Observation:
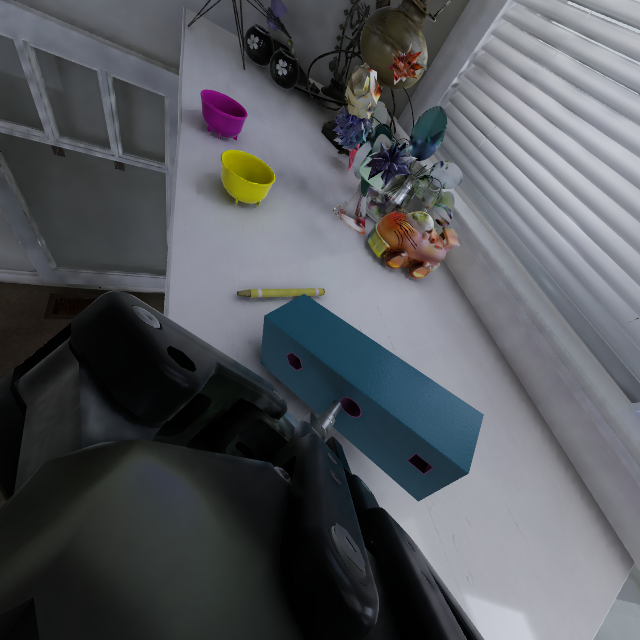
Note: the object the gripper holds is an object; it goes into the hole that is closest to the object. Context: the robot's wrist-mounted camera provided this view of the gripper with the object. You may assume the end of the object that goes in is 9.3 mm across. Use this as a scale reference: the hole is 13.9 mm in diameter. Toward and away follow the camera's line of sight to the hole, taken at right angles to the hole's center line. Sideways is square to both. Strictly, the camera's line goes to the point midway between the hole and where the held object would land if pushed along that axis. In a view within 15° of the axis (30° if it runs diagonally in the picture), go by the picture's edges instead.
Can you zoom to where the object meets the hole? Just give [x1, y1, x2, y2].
[270, 350, 370, 450]
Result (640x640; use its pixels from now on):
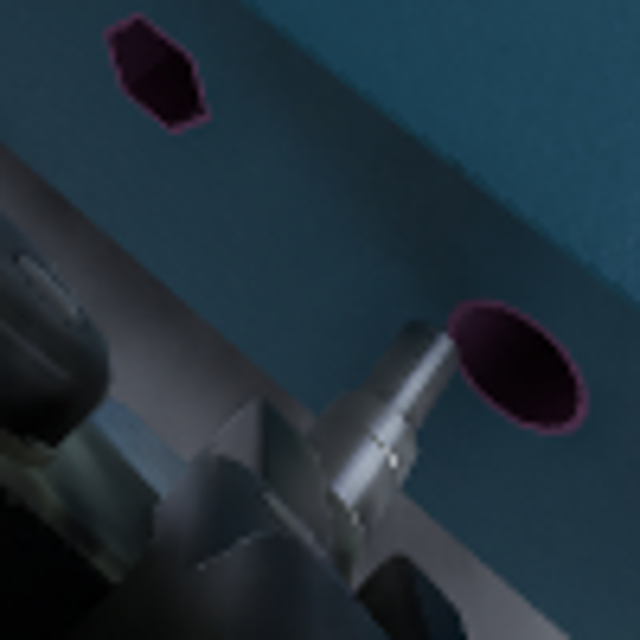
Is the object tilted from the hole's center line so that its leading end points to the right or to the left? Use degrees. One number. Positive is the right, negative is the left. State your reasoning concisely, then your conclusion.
Leading end at (431, 345)
10 mm back along its center line: (380, 421)
If it were straight, that would be at (367, 419)
The difference has a component of 11.2 px to the right
At about 11.75 px/mm, that's 11.2 / 11.75 = 1.0 mm
Its rear end leans asin(1.0 / 10) = 6° that way, so its leading end points to the left
Answer: -6
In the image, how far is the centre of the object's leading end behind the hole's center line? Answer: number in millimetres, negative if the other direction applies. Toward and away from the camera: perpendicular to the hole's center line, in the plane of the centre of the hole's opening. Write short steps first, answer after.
Leading end at (431, 345), hole at (515, 367)
Gap along the axis ≈ 5.9 mm
Pushed straight in, it lands at (465, 305)
Its miss has a component of 12.2 px toward the viewer
Scale that way ≈ 6.02 px/mm
Offset = 12.2 / 6.02 = 2.0 mm
Answer: -2.0
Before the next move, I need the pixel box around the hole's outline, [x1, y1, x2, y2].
[454, 306, 579, 426]
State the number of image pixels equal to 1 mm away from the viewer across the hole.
6.0
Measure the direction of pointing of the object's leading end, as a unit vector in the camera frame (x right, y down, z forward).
[0.50, -0.41, 0.76]
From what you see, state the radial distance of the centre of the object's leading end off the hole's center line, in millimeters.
7.3 mm
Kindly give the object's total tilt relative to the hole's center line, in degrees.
8°
